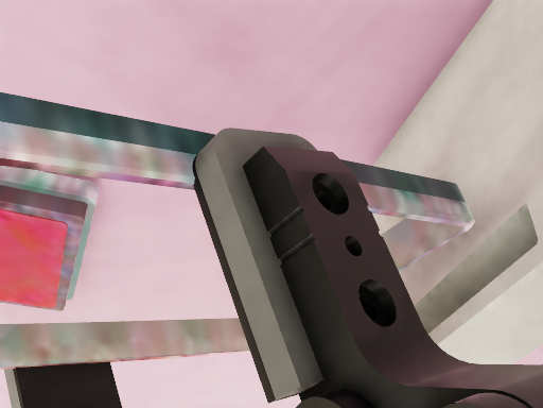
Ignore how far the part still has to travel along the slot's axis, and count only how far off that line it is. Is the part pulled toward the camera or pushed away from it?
pushed
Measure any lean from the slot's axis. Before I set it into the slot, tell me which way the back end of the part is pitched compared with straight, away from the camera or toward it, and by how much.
Toward the camera by 26°
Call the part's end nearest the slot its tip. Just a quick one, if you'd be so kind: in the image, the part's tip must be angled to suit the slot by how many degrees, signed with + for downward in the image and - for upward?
+6°
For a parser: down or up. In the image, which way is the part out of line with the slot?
up
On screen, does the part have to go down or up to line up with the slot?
Down
